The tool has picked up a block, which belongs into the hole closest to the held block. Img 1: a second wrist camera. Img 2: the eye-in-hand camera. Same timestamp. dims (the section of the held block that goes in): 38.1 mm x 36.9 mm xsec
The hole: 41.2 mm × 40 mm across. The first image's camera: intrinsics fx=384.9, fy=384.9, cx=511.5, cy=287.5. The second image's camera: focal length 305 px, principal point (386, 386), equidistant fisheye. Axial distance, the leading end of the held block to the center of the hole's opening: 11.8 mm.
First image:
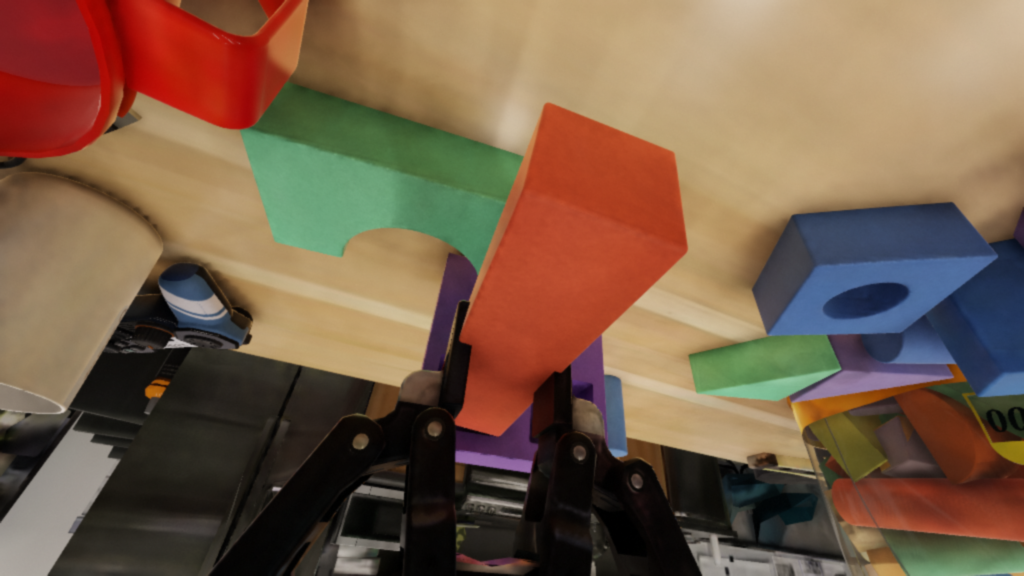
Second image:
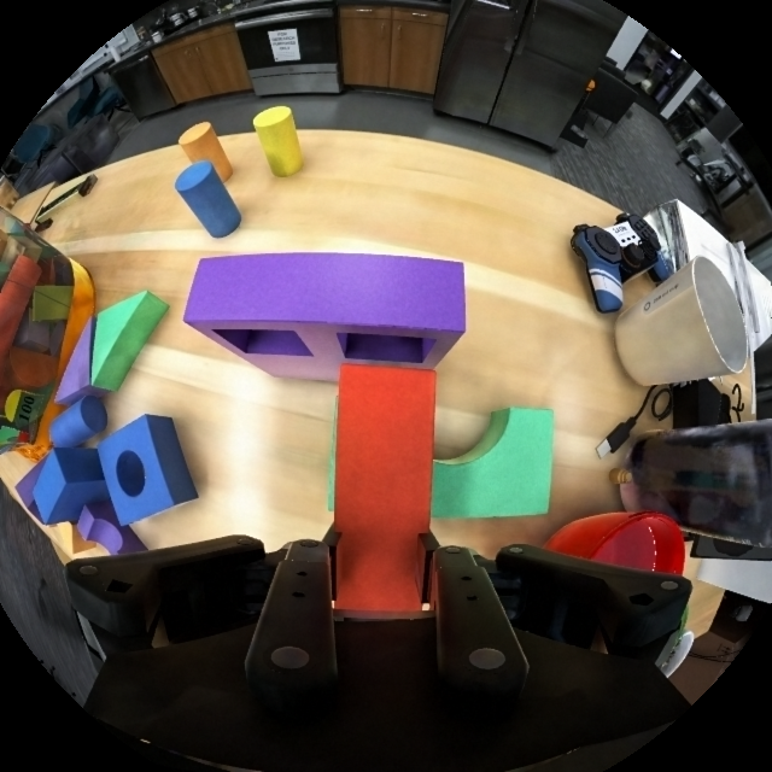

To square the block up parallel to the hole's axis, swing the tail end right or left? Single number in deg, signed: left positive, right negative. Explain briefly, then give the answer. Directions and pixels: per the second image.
Leading end at (383, 374)
50 mm back along its center line: (377, 490)
If it were straight, that would be at (375, 490)
The difference has a component of 1.3 px right
At about 2.36 px/mm, that's 1.3 / 2.36 = 0.6 mm
Its tail end leans asin(0.6 / 50) = 1° that way, so its leading end points left
Final answer: 1
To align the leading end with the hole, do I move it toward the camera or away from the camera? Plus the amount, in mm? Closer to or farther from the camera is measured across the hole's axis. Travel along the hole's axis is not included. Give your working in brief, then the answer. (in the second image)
The second image: leading end at (383, 374), hole at (384, 349)
The first image: leading end at (474, 392), hole at (470, 393)
Let g be the gap along the axis, d the offset away from the second image's camera, and s the offset to the right in the second image
s ≈ -0.1 mm
In the second image it looks 10.5 mm out along the axis: 0.96 g + 0.28 d = 10.5
In the first image it looks 1.6 mm out along the axis: 0.36 g + 0.84 d - 0.4 s = 1.6
Solving: g = 11.9 mm, d = -3.2 mm
Final answer: Away, 3.2 mm
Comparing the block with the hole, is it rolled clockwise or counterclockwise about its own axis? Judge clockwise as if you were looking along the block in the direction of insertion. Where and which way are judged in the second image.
Clockwise
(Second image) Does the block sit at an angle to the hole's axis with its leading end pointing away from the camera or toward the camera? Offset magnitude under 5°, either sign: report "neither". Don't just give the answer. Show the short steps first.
If it were straight, the block would be seen about 79° from end-on
It's seen about 80° from end-on
Its tail end leans 80 - 79 = 1° away from the camera, so its leading end points toward the camera
Final answer: neither
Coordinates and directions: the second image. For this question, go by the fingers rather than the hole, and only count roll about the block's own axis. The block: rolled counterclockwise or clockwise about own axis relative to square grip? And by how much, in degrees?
Clockwise, 6°
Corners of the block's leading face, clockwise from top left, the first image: (450, 351), (512, 369), (499, 438), (429, 418)
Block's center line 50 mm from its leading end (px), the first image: (498, 353)
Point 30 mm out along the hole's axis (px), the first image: (482, 375)
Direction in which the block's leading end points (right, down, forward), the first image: [-0.29, 0.55, 0.79]
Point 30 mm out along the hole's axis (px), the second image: (380, 416)
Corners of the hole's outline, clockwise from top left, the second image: (334, 332), (437, 339), (422, 363), (345, 358)
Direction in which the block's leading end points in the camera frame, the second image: [0.05, -0.99, 0.14]
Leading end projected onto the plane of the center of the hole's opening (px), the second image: (384, 347)
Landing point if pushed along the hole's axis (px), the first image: (469, 399)
